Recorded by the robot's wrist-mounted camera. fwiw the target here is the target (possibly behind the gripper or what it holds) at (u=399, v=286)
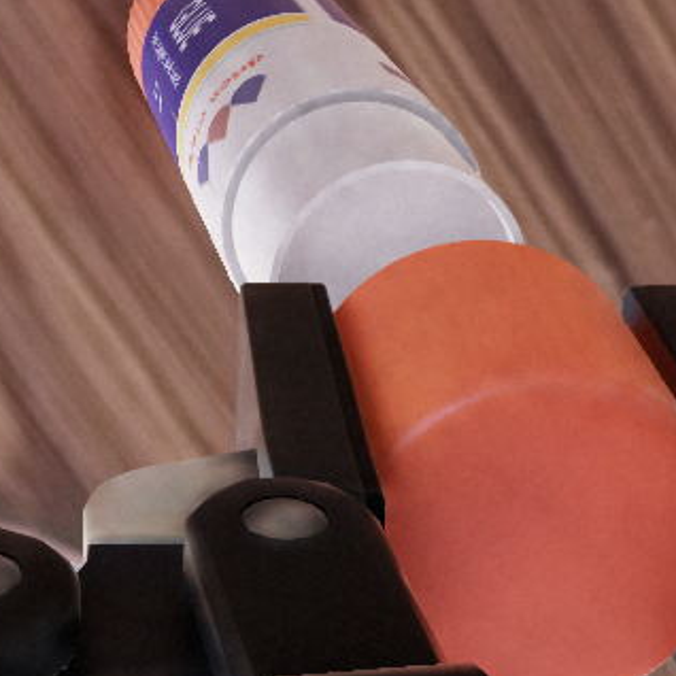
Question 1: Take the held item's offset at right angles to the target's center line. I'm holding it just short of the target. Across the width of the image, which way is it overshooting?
To the right.

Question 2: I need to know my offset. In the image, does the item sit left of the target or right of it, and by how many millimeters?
Right of it, 1 mm

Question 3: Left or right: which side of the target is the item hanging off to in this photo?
right

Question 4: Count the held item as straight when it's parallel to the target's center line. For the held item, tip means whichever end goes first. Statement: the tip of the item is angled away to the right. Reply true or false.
true

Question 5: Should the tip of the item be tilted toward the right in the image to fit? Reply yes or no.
no

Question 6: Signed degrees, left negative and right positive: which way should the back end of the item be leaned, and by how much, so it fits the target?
+4°

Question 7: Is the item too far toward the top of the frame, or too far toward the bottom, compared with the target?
Too far toward the bottom
